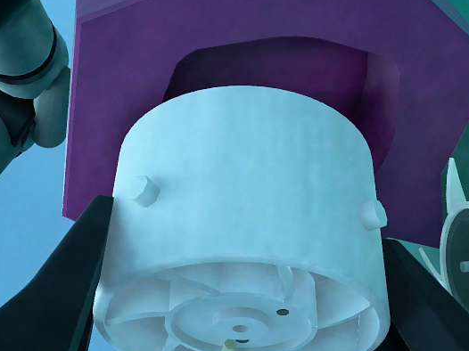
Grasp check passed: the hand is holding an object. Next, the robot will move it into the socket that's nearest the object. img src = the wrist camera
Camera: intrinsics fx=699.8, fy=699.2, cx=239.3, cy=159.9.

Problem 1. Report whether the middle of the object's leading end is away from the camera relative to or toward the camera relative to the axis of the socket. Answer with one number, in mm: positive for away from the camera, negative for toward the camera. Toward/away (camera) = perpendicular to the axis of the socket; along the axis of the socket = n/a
-2

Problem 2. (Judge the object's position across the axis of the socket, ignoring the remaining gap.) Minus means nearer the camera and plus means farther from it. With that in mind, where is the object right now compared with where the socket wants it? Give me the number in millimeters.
-2 mm

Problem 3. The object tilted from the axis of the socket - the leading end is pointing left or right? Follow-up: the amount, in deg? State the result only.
Right, 12°

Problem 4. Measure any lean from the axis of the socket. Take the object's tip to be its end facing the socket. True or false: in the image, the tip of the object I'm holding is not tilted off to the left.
True

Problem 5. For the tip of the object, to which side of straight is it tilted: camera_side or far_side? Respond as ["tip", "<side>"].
["tip", "camera_side"]

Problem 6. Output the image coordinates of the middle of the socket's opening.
(274, 144)

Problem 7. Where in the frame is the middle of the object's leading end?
(245, 174)

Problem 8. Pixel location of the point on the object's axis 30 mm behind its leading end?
(241, 312)

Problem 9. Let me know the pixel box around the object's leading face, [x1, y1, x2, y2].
[119, 86, 372, 240]

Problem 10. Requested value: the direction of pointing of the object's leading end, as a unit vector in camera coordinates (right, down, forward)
[0.03, -0.78, 0.62]

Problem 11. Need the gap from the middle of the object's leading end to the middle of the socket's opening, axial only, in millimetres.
8 mm

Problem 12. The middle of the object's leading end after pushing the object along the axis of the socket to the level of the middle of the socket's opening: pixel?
(239, 147)

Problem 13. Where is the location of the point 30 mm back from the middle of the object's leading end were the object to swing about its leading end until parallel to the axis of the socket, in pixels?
(273, 293)
